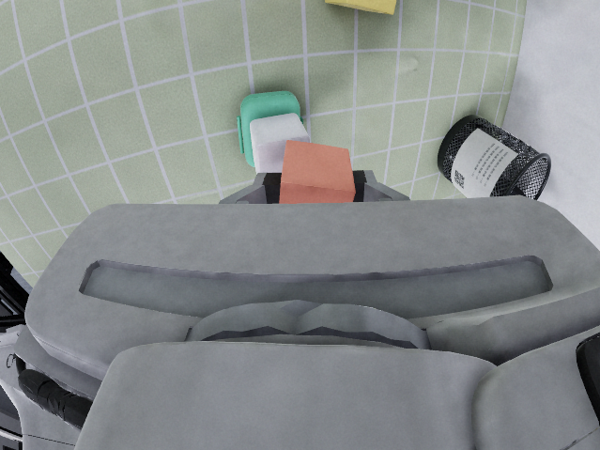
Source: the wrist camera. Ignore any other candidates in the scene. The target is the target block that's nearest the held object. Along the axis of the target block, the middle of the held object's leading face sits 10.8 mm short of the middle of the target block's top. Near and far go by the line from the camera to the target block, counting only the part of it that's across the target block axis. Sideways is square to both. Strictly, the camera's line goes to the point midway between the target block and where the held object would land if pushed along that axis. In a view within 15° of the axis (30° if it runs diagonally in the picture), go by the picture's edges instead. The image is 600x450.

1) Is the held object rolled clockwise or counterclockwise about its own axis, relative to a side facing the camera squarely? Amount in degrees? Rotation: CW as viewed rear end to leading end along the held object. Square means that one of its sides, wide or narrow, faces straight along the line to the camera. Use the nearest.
6° clockwise
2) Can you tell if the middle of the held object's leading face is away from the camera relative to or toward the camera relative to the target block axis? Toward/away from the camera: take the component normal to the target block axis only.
away
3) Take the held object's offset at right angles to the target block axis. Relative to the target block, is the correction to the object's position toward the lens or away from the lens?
Toward the lens
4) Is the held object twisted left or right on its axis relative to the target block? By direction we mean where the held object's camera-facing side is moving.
right
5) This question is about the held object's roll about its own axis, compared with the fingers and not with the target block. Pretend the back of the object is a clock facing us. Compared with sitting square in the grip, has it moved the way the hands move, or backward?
It has moved the way the hands move, 10°.
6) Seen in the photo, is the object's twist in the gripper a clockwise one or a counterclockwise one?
It's a clockwise twist.
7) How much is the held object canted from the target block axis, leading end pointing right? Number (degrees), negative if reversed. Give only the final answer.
21
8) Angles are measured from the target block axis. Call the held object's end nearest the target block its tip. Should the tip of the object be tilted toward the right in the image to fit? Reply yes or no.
no
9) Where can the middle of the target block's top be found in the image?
(284, 163)
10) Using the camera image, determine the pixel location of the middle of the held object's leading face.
(313, 168)
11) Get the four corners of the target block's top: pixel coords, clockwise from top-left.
(253, 145), (310, 134), (311, 179), (260, 191)
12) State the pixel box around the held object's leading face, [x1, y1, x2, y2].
[282, 139, 349, 193]
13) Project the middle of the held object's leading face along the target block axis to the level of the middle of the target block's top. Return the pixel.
(307, 159)
